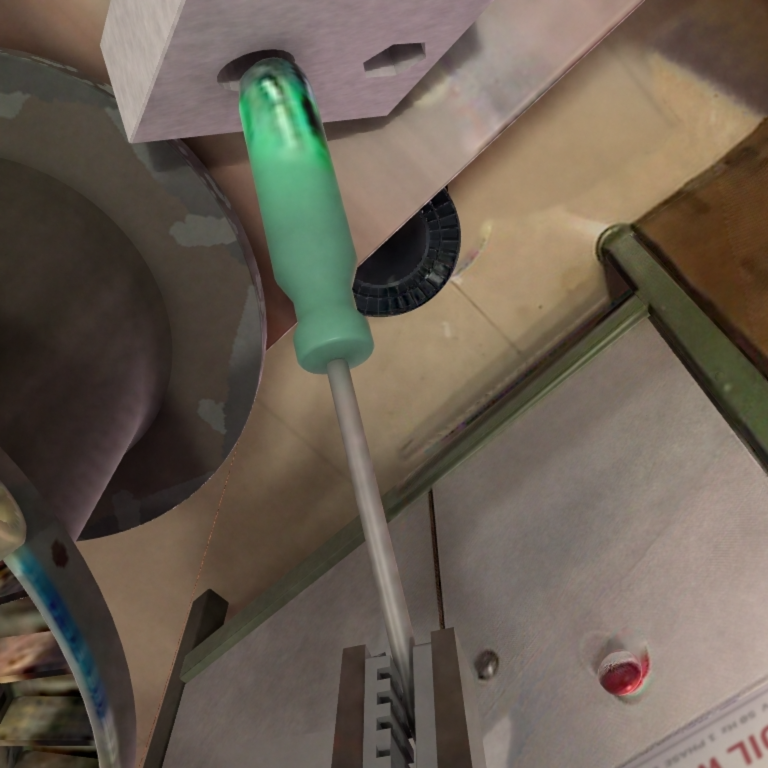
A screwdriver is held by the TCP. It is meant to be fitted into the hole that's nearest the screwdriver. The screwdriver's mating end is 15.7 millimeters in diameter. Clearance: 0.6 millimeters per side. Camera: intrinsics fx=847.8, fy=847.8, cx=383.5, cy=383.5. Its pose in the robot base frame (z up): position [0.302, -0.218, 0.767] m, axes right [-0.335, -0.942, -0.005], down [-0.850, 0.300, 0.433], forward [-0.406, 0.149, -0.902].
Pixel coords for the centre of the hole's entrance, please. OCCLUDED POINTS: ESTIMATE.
(256, 70)
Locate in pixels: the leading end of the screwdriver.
(271, 76)
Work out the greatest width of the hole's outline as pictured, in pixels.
81 px
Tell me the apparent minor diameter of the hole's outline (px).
36 px
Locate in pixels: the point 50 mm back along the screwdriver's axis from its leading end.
(320, 282)
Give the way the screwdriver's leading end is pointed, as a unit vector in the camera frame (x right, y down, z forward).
[-0.23, -0.90, 0.38]
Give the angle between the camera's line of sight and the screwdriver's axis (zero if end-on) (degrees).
47 deg
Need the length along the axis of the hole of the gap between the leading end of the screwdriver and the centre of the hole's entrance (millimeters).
3.3 mm
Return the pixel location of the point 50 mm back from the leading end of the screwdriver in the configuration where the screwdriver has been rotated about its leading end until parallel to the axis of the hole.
(342, 306)
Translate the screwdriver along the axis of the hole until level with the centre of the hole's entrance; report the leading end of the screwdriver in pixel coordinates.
(266, 61)
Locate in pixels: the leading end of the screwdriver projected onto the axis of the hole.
(260, 85)
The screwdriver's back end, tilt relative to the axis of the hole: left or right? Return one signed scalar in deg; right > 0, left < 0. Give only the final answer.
-3
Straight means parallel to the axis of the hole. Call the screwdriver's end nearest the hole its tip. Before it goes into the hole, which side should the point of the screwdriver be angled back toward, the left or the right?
It should be angled back toward the left.
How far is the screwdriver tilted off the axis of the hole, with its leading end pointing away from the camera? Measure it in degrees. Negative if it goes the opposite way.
19
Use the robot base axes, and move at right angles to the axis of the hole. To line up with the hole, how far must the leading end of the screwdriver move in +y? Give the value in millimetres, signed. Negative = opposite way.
3.1
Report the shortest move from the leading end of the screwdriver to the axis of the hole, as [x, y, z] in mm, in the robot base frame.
[-1.1, 3.1, -2.1]
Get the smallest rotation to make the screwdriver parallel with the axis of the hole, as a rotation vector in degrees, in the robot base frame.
[0, -20, 0]
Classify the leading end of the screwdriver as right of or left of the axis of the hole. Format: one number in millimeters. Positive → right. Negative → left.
2.6
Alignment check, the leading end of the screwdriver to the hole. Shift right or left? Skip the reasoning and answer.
Left
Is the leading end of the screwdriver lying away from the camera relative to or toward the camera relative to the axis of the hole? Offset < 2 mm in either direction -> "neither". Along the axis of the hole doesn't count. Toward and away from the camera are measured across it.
Toward
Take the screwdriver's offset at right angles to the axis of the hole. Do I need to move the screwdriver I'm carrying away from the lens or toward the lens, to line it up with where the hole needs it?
I need to move it away from the lens.
